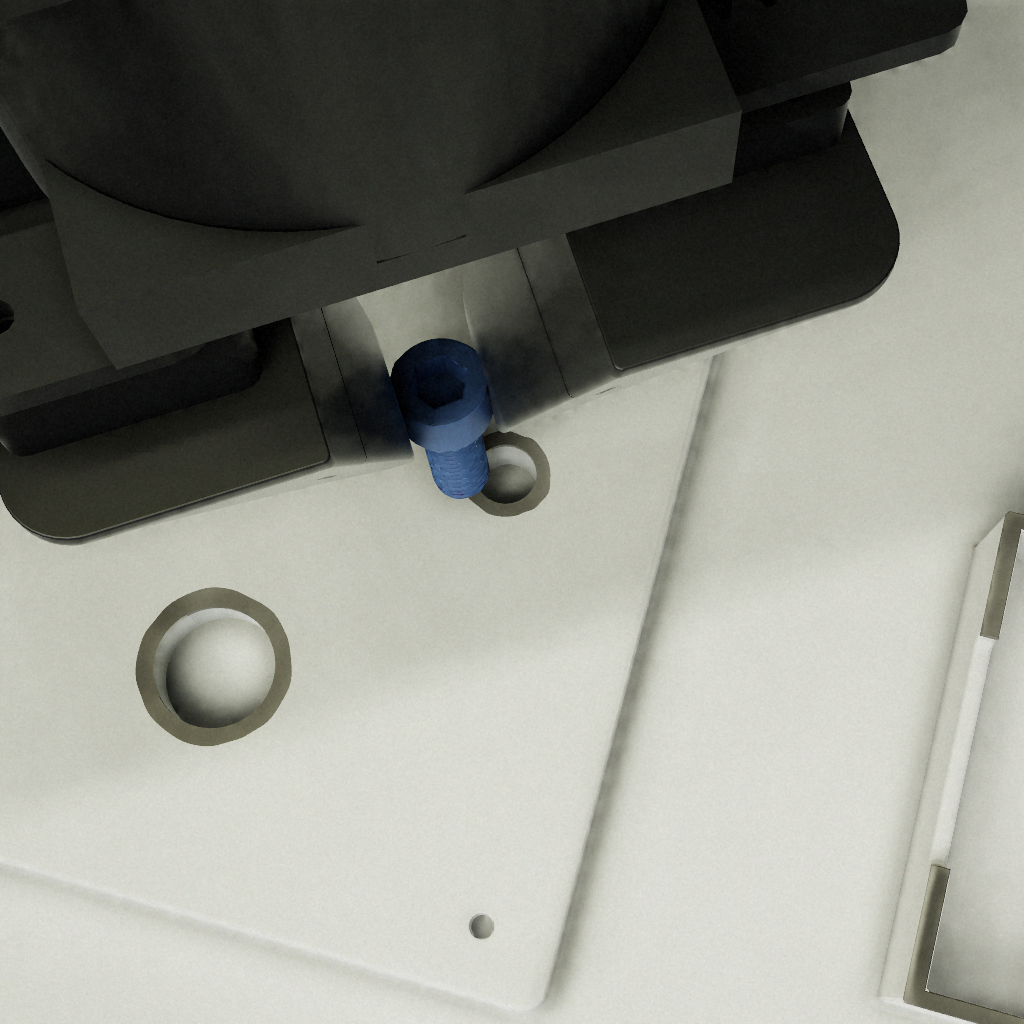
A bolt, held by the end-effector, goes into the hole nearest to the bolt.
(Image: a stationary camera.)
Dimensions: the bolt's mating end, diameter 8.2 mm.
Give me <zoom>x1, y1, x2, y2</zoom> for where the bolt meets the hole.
<zoom>360, 320, 590, 550</zoom>
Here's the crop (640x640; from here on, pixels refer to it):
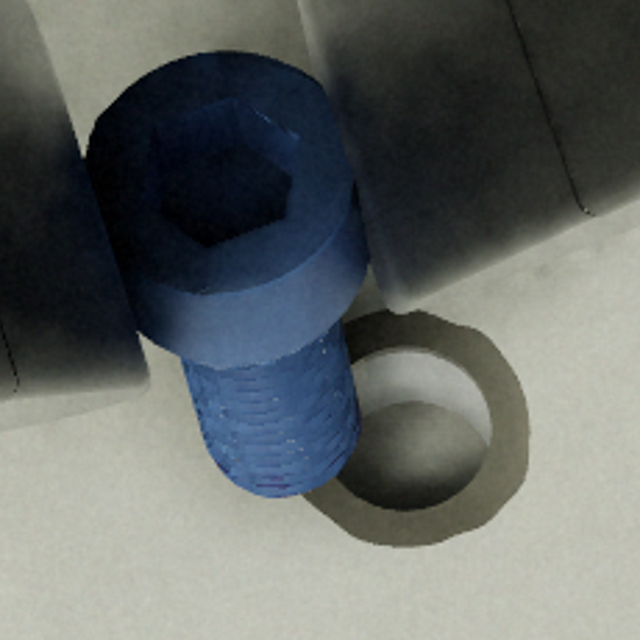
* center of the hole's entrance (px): [405, 428]
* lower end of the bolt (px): [281, 424]
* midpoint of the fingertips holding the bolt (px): [219, 286]
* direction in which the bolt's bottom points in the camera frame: [0.07, 0.39, 0.92]
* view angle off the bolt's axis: 25°
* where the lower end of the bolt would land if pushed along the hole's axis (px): [283, 429]
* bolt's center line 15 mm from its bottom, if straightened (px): [262, 335]
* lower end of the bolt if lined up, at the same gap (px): [404, 423]
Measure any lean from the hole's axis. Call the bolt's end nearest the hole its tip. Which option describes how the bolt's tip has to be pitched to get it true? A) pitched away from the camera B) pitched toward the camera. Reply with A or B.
A
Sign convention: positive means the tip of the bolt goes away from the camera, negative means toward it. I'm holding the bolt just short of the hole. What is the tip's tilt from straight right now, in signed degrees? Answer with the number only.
-8
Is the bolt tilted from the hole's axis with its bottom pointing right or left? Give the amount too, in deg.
1° right
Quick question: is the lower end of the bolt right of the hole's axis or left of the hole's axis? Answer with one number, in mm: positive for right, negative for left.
-6.2
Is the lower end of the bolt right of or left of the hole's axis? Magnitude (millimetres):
6.2 mm left
